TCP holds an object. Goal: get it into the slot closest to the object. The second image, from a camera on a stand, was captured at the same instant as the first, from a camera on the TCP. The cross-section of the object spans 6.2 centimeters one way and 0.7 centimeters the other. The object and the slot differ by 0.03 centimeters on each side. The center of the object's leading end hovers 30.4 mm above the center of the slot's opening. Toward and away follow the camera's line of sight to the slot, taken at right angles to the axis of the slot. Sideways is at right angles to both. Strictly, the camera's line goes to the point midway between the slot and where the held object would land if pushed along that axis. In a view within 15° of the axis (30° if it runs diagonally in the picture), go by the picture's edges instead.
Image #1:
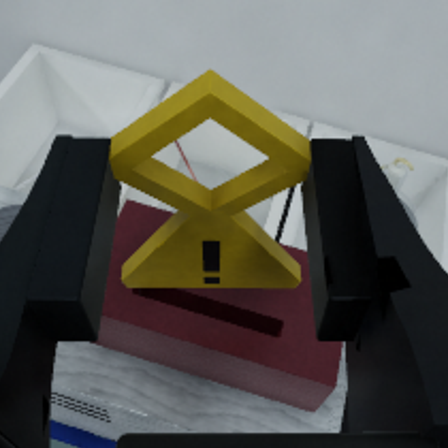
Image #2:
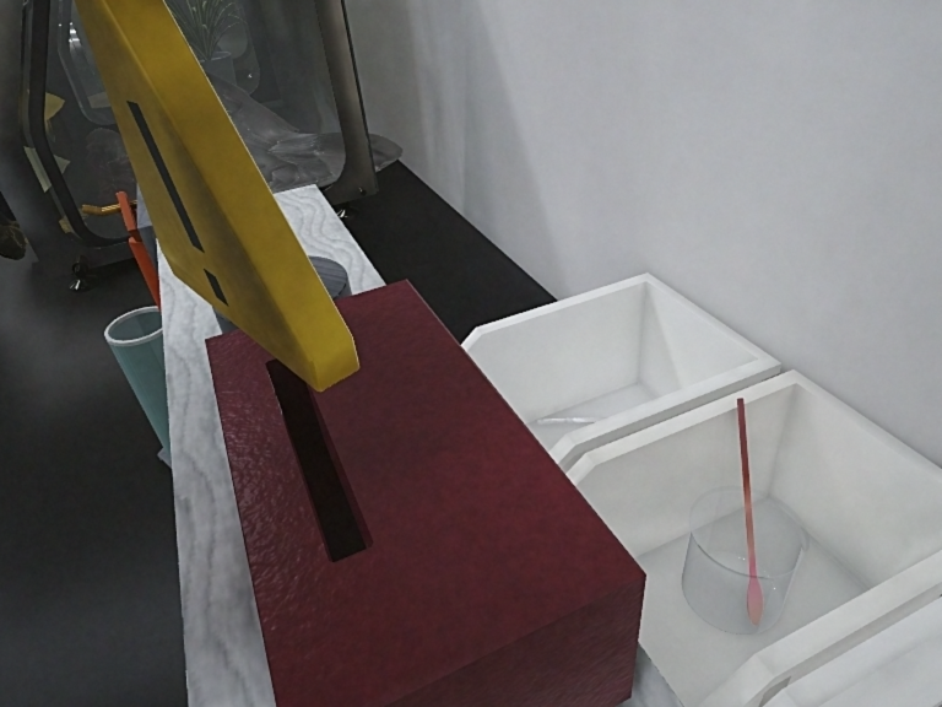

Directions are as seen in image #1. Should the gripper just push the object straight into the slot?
Not yet. Tilt the object's rear end 3° right and 3° away from the camera, pivoting on its bottom. Roll it 16° clockwise, as seen from its rear end. Shift the object 3 mm away from the camera. Then slide it straight in.
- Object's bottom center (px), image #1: (211, 279)
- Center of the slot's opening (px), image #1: (207, 307)
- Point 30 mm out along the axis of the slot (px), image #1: (212, 273)
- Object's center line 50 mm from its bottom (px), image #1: (211, 206)
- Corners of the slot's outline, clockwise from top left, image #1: (138, 277), (284, 321), (280, 338), (131, 293)
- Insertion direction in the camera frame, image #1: [-0.09, 0.58, 0.81]
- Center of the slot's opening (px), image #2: (309, 437)
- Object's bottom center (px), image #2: (252, 315)
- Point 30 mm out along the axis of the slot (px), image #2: (268, 311)
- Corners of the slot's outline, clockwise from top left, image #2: (264, 362), (296, 352), (374, 545), (330, 564)
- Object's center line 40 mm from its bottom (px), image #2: (143, 63)
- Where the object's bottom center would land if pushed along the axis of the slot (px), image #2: (297, 444)
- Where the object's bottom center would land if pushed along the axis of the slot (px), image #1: (207, 313)

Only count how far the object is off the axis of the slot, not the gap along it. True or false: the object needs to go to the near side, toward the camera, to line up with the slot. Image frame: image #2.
False

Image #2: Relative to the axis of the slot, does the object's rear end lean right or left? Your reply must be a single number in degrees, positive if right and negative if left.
-3

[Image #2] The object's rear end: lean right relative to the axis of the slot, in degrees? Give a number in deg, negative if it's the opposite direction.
-3
